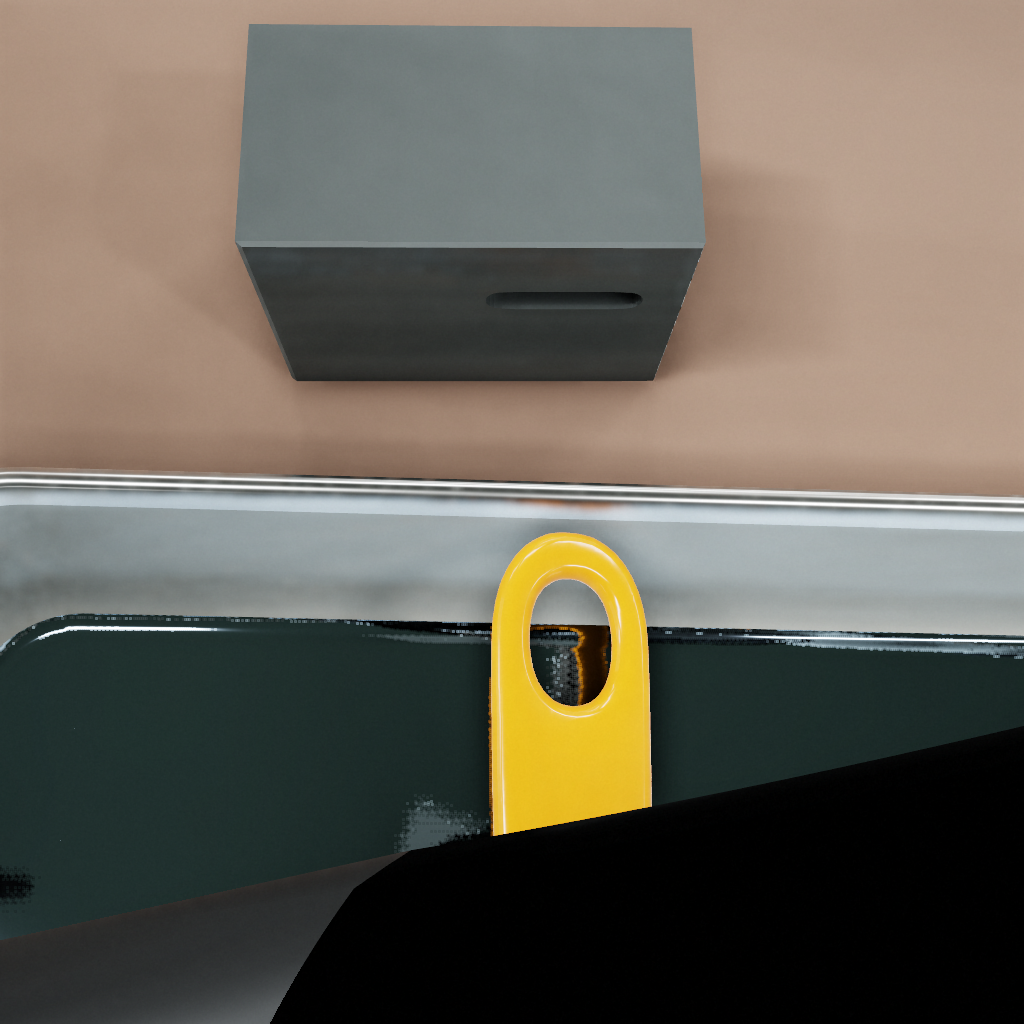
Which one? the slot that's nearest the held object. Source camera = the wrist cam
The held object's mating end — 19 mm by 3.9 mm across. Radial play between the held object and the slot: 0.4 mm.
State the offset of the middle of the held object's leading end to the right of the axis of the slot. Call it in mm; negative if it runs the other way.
0.0

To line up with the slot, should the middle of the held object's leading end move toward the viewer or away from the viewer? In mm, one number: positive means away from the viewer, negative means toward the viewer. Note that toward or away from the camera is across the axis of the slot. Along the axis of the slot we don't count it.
0.8

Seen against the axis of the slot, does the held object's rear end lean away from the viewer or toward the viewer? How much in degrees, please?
0.8° toward

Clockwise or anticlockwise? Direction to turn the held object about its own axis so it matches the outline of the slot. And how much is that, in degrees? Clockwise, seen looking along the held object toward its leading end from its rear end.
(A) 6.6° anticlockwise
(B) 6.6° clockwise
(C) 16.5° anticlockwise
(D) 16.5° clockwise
C
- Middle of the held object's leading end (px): [569, 533]
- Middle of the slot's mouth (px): [564, 300]
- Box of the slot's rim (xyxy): [485, 291, 642, 309]
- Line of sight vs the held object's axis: 74.3°
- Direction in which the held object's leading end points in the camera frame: [0.00, -0.96, 0.29]
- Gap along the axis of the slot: 30.6 mm
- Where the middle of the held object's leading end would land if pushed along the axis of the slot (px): [563, 297]
